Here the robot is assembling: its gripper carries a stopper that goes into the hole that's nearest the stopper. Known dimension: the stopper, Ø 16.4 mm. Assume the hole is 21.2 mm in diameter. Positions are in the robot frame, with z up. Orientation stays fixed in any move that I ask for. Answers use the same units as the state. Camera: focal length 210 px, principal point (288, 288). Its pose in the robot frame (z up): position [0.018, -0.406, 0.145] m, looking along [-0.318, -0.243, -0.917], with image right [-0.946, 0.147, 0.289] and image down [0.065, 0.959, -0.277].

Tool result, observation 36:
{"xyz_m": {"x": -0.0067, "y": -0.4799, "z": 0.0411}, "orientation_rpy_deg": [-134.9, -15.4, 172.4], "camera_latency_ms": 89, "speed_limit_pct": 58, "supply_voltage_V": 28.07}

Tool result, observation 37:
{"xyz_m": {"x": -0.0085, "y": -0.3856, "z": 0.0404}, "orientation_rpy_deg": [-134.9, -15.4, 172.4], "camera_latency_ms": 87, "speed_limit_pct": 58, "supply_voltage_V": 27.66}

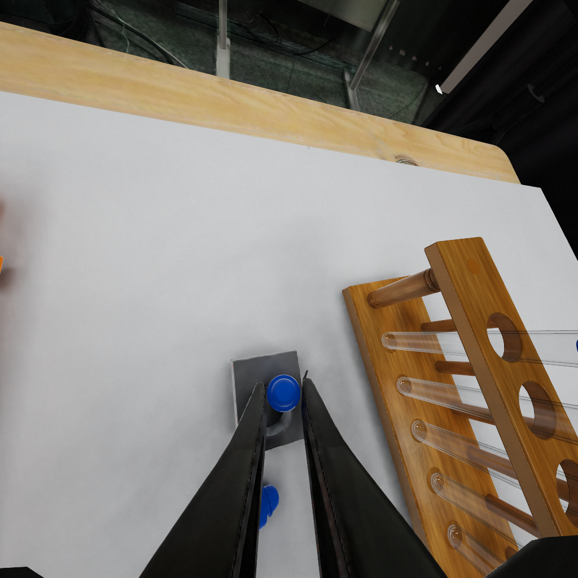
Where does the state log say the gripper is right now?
{"x": -0.0085, "y": -0.3856, "z": 0.0404}

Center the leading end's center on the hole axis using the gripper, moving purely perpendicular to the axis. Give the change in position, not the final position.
{"x": 0.0067, "y": 0.0077, "z": 0.0000}
